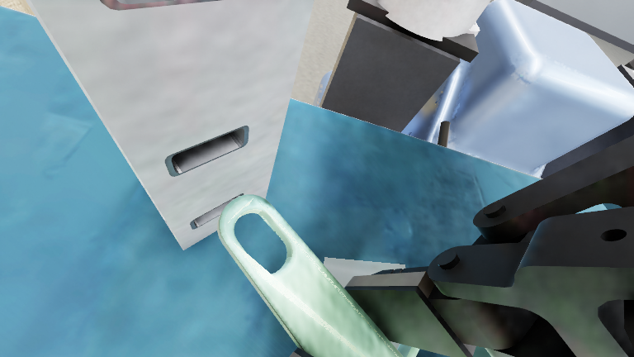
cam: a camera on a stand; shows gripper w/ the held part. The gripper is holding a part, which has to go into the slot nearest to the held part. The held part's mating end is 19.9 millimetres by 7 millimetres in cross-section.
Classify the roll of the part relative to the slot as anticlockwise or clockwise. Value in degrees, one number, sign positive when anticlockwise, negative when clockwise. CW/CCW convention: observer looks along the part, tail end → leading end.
-2
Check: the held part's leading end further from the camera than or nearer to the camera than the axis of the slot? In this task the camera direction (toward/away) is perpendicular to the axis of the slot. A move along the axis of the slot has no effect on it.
Further
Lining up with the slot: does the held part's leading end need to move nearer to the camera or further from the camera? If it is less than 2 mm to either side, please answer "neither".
Nearer
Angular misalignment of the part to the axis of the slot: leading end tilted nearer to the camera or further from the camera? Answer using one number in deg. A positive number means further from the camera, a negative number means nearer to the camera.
-14
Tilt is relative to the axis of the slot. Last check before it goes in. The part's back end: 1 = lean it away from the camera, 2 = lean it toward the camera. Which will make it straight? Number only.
2
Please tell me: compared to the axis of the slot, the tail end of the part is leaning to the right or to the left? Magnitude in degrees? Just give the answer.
1° right
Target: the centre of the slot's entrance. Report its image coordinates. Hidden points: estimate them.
[211, 150]
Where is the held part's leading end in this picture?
[232, 201]
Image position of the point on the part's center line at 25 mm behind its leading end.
[279, 263]
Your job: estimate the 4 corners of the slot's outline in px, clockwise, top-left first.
[169, 156], [244, 126], [243, 145], [176, 175]
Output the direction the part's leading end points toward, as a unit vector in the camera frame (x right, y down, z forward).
[-0.60, -0.80, 0.00]
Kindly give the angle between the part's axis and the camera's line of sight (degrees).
83
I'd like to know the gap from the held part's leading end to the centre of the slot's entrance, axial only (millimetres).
13.3
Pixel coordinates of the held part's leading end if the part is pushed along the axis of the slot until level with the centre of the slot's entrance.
[210, 170]
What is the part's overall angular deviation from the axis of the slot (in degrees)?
14
